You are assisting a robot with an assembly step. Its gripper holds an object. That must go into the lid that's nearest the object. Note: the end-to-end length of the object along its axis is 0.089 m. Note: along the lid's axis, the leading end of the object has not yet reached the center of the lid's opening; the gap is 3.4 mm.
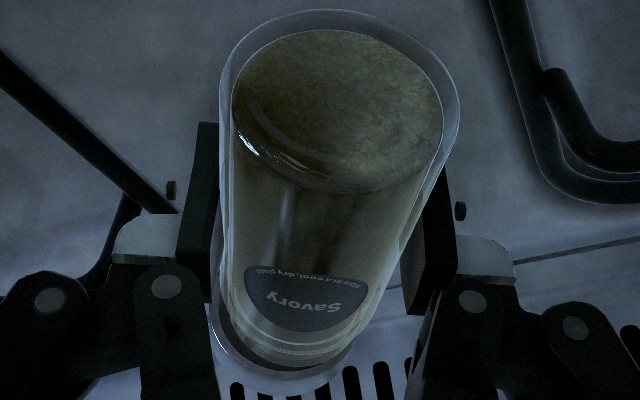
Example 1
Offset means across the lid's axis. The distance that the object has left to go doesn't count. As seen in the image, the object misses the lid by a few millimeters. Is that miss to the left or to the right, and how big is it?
To the right, 2.3 mm

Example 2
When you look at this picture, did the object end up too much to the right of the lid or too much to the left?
right

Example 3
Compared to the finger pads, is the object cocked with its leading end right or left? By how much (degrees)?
1° left

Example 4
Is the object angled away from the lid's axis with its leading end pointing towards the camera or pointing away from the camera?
away

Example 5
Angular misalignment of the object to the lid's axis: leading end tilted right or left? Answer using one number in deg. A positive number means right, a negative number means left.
0

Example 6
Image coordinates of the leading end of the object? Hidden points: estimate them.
[295, 301]

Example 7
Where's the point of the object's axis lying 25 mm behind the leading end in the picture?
[305, 259]

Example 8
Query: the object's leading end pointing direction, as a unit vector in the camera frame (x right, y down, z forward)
[-0.13, 0.55, 0.82]

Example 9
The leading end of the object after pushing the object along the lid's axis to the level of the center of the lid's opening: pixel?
[294, 306]

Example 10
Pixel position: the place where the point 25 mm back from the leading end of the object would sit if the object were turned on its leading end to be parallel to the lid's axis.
[306, 256]
